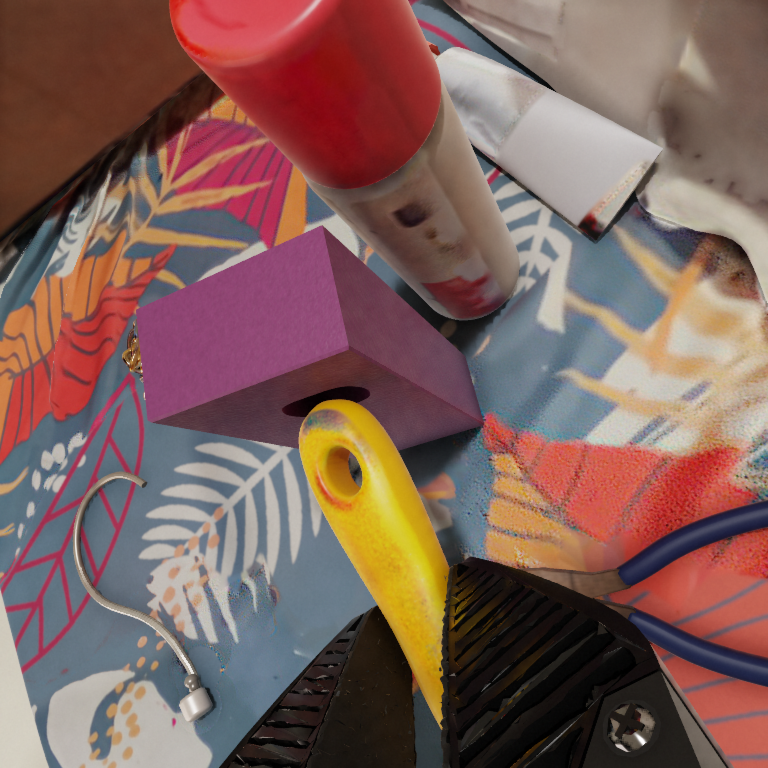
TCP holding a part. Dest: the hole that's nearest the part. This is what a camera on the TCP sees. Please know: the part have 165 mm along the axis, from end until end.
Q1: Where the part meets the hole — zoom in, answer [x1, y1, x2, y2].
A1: [160, 270, 590, 700]
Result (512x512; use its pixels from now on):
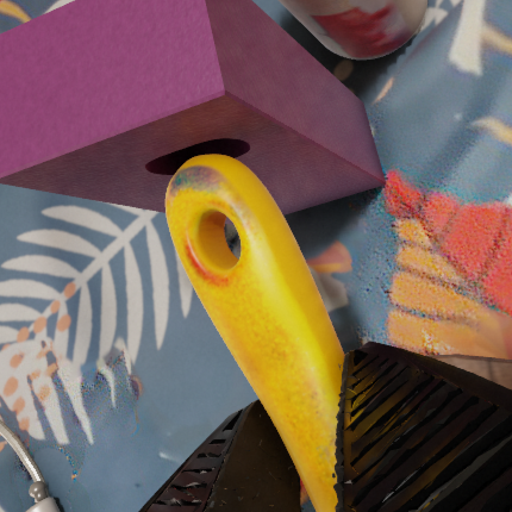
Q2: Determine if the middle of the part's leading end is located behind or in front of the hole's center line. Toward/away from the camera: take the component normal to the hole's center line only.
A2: in front
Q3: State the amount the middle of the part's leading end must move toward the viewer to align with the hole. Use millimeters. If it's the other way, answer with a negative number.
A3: -10
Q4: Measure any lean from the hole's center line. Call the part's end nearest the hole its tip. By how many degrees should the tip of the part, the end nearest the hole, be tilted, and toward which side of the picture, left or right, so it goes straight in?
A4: 15° to the right
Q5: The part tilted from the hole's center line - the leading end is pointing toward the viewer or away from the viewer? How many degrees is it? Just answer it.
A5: 1 deg away
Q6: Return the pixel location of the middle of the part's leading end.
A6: [191, 158]
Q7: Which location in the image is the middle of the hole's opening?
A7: [198, 157]
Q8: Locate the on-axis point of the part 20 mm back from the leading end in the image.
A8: [242, 257]
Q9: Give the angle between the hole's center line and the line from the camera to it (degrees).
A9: 74
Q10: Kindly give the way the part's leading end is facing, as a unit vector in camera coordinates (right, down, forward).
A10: [-0.46, -0.85, 0.26]
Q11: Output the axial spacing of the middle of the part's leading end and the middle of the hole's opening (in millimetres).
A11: 3
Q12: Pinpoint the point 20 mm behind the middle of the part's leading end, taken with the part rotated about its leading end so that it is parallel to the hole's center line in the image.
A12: [213, 268]
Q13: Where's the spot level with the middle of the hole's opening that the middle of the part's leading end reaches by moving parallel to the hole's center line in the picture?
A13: [188, 143]
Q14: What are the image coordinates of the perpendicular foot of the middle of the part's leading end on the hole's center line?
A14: [201, 171]
